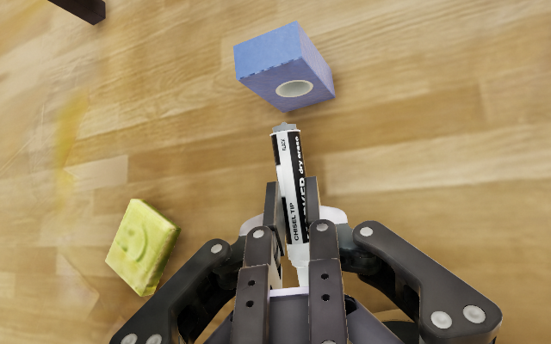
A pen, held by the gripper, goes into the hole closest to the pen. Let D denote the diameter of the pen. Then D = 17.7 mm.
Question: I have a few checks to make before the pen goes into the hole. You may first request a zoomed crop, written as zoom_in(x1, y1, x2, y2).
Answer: zoom_in(170, 20, 390, 240)
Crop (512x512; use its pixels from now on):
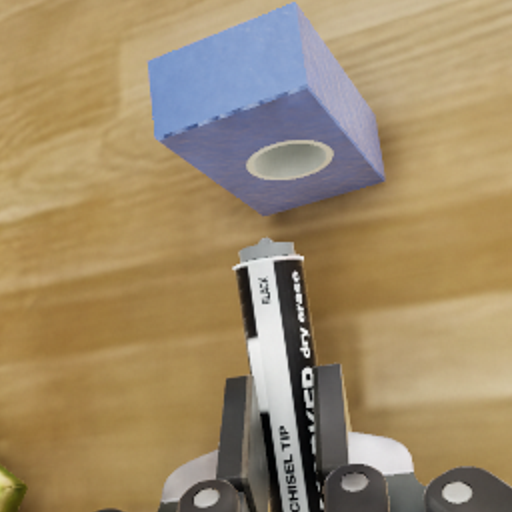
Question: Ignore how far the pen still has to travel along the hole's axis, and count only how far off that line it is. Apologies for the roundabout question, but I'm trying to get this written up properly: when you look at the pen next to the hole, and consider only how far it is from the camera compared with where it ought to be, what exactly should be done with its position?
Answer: Move it farther from the camera
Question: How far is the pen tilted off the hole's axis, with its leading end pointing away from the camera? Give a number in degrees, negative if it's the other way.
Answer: -10
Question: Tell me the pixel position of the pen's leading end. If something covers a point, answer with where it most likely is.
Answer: (264, 237)
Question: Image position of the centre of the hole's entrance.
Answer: (289, 161)
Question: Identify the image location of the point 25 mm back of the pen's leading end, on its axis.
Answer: (279, 337)
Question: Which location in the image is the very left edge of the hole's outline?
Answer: (253, 166)
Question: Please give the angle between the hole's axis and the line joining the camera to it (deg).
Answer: 65
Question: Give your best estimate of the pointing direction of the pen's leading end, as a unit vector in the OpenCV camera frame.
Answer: [-0.14, -0.99, 0.03]
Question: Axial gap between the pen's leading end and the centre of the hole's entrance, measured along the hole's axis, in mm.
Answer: 21.2 mm
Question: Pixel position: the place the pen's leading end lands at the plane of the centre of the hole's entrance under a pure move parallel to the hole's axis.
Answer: (254, 159)
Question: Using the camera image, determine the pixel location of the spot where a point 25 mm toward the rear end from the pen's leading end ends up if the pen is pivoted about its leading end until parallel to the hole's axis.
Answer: (276, 335)
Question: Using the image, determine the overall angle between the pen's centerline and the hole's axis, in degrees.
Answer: 11
